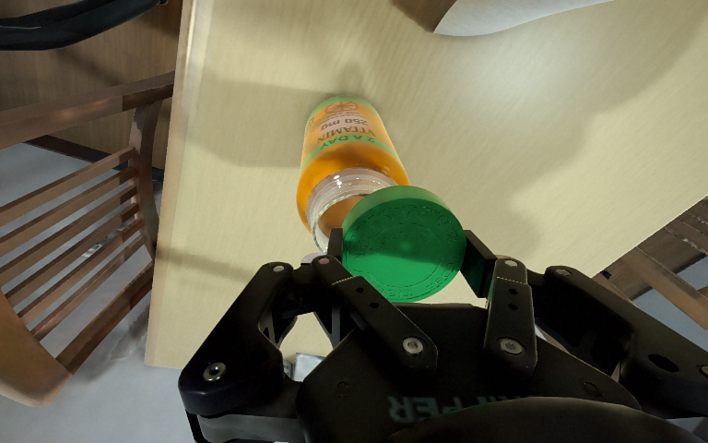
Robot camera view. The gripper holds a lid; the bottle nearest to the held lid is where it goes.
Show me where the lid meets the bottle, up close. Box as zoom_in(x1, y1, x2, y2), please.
zoom_in(280, 50, 570, 340)
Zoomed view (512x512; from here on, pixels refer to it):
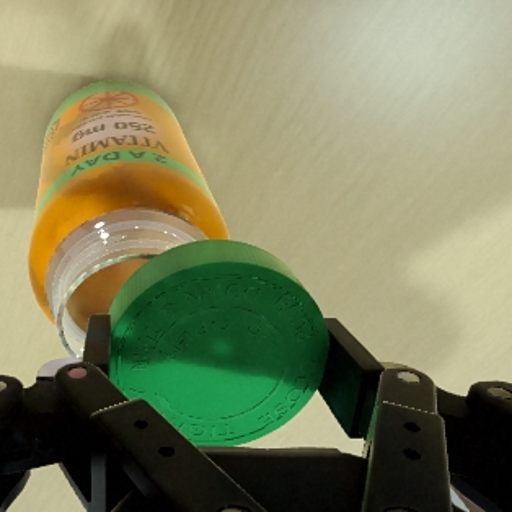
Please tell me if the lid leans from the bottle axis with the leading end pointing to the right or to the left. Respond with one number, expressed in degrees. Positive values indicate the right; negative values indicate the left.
+1
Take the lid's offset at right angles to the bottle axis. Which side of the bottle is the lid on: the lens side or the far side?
the lens side
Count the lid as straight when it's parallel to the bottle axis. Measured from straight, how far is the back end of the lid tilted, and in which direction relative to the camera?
11°, toward the camera
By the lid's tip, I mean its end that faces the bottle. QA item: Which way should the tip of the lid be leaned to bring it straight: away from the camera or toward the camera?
The tip should be leaned 11° toward the camera.
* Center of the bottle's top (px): (139, 324)
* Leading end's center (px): (207, 336)
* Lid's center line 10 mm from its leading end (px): (212, 352)
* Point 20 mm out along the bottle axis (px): (145, 361)
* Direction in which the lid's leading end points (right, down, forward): [-0.03, -0.46, 0.89]
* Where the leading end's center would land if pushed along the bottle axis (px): (197, 306)
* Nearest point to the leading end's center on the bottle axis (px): (144, 355)
